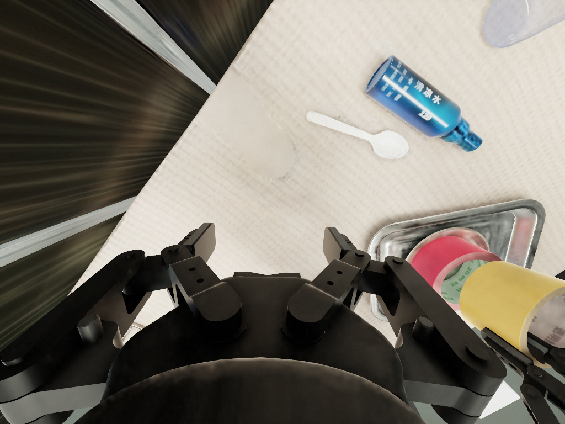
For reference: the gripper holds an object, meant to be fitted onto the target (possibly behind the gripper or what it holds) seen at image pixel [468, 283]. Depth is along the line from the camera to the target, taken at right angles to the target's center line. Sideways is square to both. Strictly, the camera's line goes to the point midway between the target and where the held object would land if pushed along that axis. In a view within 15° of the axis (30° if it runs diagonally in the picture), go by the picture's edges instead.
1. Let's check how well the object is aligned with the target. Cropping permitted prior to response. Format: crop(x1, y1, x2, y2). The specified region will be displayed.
crop(365, 200, 565, 400)
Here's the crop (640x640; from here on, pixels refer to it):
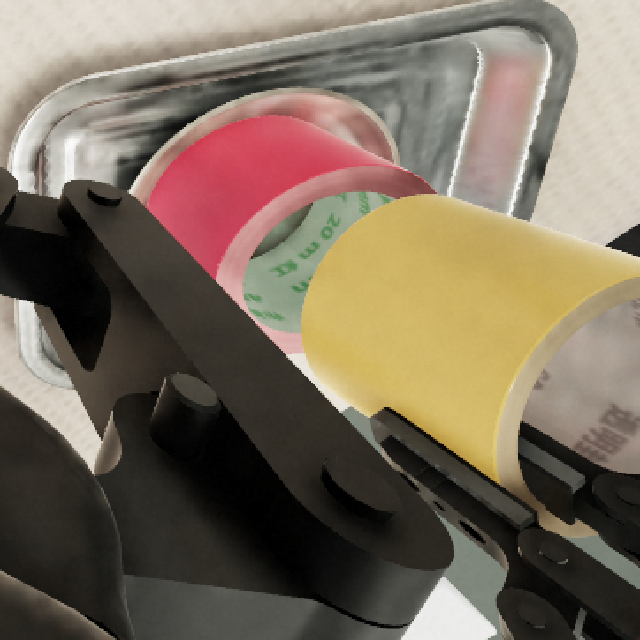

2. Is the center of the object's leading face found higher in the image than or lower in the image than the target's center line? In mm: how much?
higher, 4.5 mm

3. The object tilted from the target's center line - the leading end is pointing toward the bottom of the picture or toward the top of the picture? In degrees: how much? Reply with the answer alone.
down, 10.8 deg
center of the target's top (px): (330, 266)
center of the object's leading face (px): (402, 302)
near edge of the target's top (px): (254, 214)
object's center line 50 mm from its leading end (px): (592, 394)
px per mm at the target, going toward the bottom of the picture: 2.4
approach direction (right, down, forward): [-0.04, -0.32, 0.95]
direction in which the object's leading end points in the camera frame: [-0.12, -0.15, 0.98]
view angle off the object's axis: 59.8 deg
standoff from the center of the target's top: 25.7 mm
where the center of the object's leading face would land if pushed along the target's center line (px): (338, 259)
